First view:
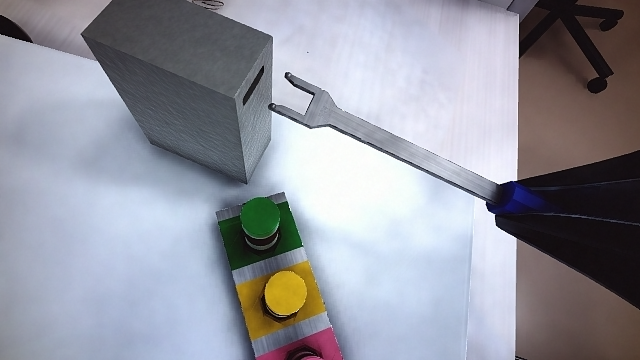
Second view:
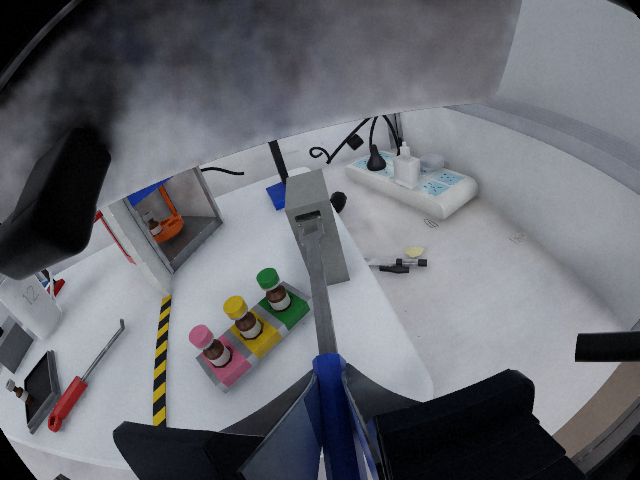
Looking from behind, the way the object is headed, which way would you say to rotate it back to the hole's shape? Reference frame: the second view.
Clockwise.
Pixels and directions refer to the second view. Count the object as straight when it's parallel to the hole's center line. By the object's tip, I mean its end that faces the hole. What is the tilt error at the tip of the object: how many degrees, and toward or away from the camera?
5° toward the camera
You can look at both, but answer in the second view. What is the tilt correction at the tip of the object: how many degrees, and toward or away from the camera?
5° away from the camera
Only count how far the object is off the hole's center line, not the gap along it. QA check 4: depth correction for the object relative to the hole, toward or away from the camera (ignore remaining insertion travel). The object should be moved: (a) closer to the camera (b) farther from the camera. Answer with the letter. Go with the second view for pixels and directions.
b
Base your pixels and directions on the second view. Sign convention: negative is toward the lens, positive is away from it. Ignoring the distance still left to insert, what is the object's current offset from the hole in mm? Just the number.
-2
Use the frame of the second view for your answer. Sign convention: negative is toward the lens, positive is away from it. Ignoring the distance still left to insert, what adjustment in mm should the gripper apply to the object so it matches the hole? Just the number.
2
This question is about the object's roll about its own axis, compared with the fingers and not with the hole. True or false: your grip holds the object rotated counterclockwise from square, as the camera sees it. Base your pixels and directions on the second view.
True
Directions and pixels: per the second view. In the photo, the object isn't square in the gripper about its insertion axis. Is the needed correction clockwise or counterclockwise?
Clockwise
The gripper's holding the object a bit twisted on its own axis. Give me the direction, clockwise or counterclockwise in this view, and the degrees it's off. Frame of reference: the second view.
Counterclockwise, 11°
